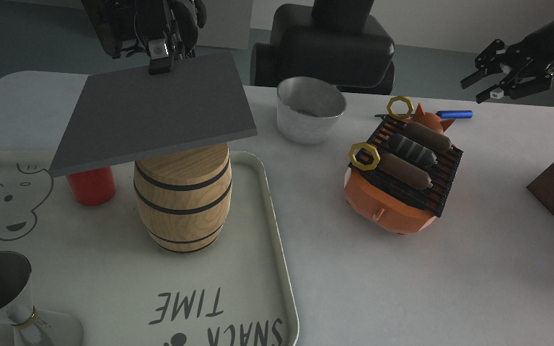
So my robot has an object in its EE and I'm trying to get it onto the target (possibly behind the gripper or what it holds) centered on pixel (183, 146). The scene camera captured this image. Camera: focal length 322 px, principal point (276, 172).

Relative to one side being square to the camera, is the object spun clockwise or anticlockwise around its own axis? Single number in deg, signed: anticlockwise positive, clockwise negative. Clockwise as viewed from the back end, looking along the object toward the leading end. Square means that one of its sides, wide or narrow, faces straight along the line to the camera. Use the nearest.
-11
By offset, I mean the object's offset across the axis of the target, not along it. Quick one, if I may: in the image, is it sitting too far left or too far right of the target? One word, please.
left
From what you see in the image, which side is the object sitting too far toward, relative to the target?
The left
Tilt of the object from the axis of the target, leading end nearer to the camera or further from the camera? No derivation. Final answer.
Nearer
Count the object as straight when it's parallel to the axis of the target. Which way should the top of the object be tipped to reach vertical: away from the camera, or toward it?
toward
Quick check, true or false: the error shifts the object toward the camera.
False
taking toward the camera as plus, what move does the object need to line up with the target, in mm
+23 mm
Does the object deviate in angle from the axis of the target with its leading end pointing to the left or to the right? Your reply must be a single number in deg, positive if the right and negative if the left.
14
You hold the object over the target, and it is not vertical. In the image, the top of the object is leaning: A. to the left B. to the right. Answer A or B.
A
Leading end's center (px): (161, 104)
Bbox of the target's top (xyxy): [135, 118, 228, 179]
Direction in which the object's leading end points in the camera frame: [0.08, 0.72, 0.69]
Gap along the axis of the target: 28 mm
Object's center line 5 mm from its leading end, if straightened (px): (161, 99)
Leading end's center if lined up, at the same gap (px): (182, 121)
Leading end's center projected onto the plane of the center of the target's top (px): (164, 129)
